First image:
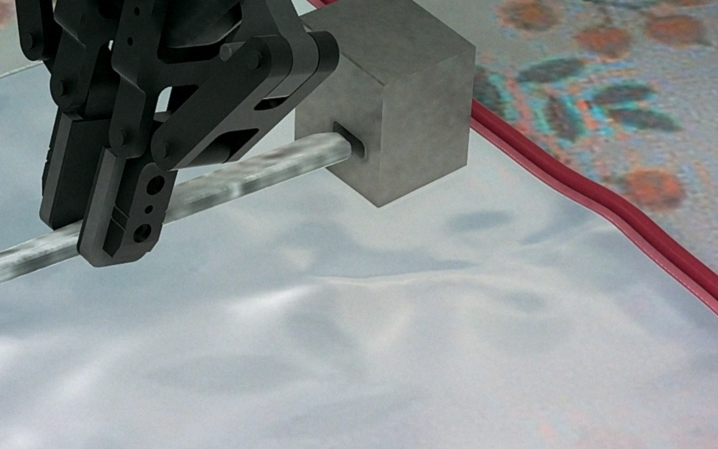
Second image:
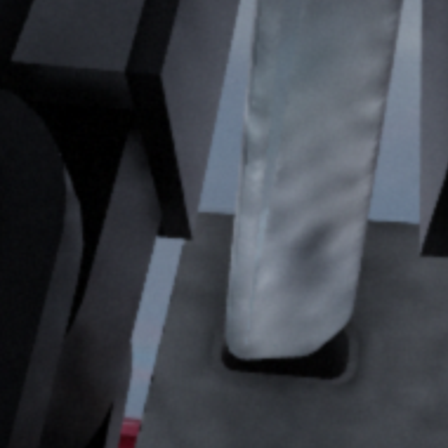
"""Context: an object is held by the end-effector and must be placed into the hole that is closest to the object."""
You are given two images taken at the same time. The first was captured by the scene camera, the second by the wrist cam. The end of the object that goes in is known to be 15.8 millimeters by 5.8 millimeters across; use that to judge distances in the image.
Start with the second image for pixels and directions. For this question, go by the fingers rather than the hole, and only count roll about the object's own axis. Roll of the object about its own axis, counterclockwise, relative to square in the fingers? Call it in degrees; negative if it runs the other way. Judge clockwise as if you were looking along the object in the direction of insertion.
15
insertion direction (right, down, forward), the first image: [0.79, -0.36, 0.49]
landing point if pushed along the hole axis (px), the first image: (347, 139)
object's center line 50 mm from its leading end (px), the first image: (214, 188)

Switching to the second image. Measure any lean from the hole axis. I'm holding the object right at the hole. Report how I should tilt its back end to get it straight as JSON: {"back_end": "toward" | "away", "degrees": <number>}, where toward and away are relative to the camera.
{"back_end": "away", "degrees": 4}

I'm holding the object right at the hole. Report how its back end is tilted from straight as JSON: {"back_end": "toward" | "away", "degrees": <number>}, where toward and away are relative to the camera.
{"back_end": "toward", "degrees": 4}
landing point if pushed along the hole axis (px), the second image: (288, 347)

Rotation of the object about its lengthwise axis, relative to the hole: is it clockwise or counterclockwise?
counterclockwise

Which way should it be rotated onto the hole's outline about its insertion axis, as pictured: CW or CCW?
CW
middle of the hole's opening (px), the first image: (348, 139)
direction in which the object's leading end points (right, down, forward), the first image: [0.78, -0.31, 0.54]
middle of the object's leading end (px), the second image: (289, 339)
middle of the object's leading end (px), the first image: (343, 140)

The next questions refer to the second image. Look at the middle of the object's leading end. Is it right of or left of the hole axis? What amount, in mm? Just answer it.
right, 0.4 mm
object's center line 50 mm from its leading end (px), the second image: (318, 81)
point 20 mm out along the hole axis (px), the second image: (298, 247)
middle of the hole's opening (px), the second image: (285, 347)
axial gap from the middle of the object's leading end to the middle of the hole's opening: 1.6 mm

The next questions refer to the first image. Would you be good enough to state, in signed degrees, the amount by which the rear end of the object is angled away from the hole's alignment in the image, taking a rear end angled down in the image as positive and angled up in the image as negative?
-3°
